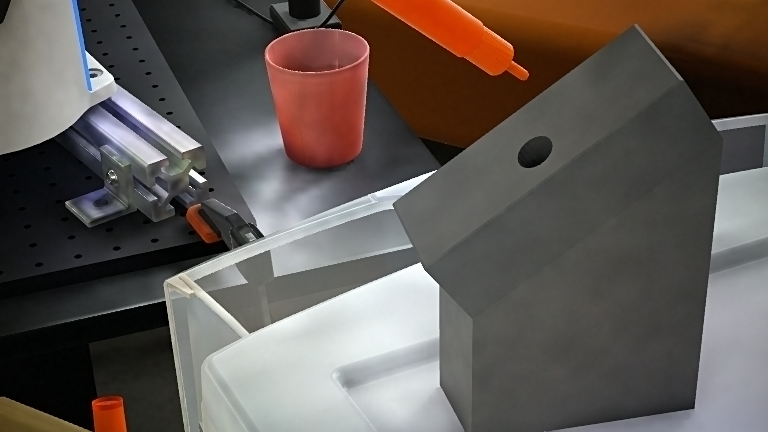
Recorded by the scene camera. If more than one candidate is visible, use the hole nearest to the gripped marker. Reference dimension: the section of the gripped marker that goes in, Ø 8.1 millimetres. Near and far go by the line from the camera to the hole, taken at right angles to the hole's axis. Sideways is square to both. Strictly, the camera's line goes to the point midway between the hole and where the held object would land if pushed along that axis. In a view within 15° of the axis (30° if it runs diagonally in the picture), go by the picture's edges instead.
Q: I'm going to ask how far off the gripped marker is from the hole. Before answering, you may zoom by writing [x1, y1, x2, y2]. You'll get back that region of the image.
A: [380, 0, 650, 270]
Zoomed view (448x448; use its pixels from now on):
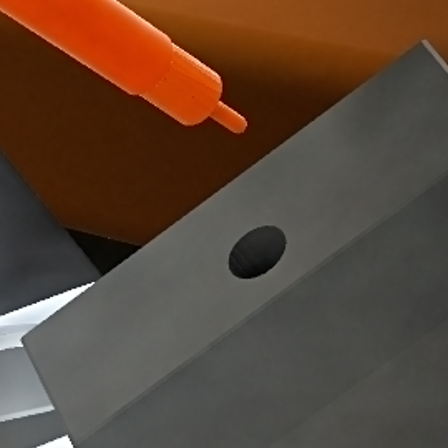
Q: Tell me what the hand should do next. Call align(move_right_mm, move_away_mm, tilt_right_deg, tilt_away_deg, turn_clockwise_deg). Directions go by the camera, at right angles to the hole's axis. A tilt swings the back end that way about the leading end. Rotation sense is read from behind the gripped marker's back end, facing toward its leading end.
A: align(-9.2, -1.8, 14, 3, 0)
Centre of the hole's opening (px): (257, 252)
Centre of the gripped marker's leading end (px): (243, 128)
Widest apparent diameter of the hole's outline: 66 px
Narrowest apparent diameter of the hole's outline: 43 px
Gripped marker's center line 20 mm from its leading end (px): (148, 63)
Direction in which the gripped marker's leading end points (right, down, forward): [0.69, 0.37, 0.62]
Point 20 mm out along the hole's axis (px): (187, 166)
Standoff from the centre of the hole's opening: 18 mm
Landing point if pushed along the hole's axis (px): (303, 205)
